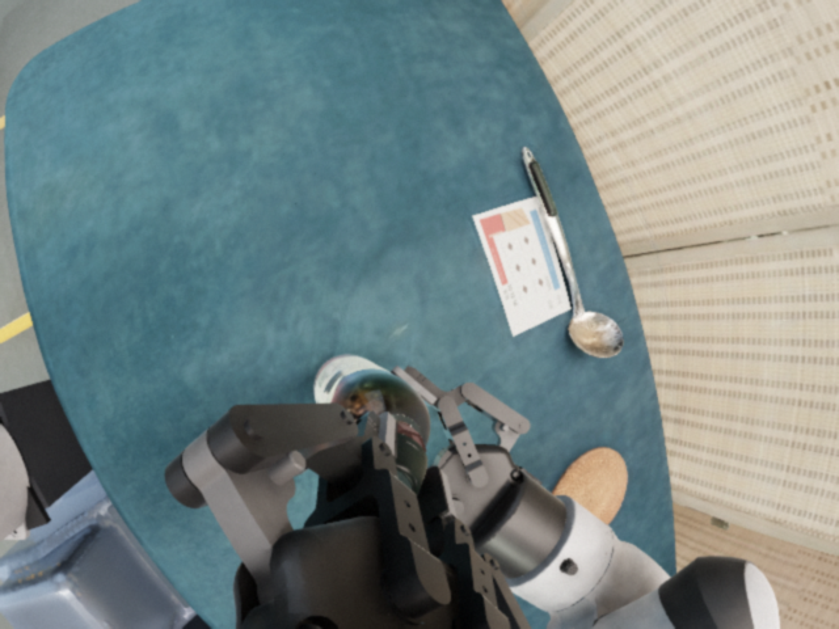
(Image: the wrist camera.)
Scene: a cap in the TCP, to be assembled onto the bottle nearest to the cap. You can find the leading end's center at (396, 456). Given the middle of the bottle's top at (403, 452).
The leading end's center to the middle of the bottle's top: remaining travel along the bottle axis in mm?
16.8 mm
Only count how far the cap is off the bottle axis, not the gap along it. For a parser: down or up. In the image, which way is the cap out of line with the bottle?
up
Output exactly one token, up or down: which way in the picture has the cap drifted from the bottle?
up
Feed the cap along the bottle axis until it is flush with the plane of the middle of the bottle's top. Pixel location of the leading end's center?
(387, 445)
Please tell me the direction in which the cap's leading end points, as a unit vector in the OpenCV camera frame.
[0.23, -0.34, 0.91]
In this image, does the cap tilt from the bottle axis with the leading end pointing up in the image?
yes
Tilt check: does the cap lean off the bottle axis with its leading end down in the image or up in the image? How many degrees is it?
20° up
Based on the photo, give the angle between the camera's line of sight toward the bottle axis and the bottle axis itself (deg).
25
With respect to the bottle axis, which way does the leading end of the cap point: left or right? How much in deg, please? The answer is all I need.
31° right
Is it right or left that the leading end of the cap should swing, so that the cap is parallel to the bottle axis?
left
